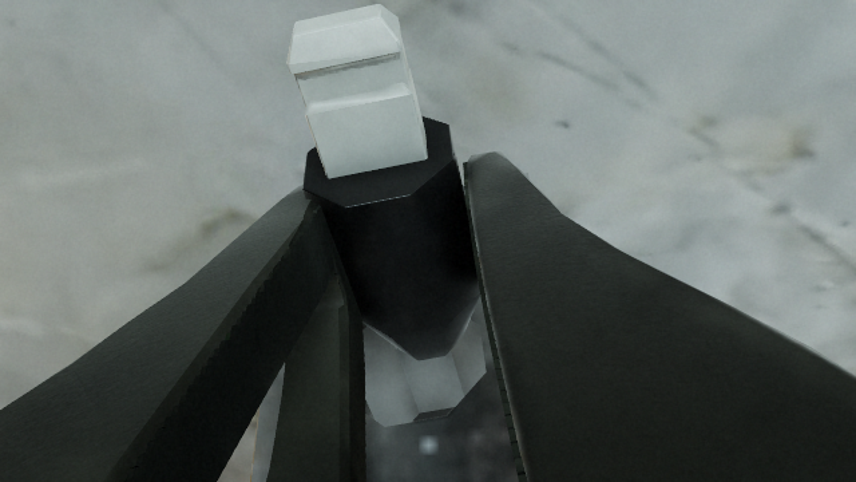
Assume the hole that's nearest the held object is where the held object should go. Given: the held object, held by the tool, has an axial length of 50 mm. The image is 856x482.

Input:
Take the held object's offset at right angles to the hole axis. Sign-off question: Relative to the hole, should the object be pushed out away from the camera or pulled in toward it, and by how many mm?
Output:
In toward the camera, 2 mm

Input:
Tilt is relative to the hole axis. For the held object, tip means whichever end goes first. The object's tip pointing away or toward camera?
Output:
toward

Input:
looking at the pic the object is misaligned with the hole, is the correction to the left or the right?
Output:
to the left

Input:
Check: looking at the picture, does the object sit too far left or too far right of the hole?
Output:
Too far right

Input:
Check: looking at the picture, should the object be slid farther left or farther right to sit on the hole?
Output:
Farther left
